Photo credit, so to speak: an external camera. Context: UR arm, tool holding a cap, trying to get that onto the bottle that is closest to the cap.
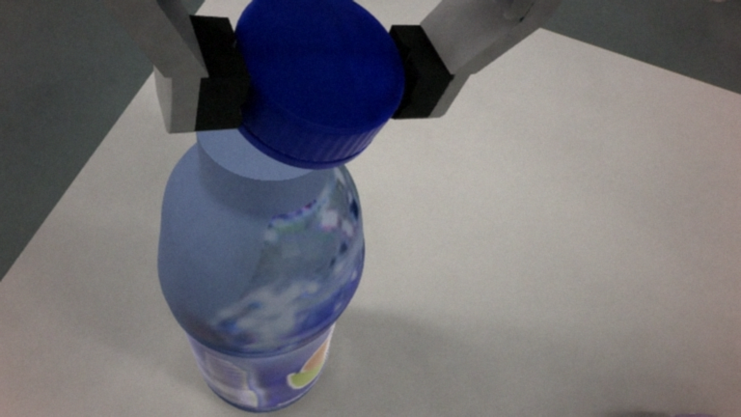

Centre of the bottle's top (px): x=267, y=125
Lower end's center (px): x=303, y=97
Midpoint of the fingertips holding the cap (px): x=309, y=108
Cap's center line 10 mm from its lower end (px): x=315, y=74
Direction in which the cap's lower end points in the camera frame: [-0.40, 0.35, 0.85]
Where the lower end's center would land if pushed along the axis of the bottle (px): x=301, y=111
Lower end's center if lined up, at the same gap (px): x=267, y=110

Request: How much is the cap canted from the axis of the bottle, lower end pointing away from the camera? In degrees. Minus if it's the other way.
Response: +9

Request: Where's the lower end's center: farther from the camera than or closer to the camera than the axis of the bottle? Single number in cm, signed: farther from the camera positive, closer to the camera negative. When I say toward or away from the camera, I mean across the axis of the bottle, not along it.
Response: +0.57

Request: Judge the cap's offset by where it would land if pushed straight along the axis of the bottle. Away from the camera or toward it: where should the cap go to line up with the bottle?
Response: Toward it

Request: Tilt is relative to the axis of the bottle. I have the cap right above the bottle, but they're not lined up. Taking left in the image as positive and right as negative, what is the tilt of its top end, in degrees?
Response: -13°

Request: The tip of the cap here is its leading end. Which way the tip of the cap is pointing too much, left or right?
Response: It points too much to the left.
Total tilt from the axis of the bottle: 15°
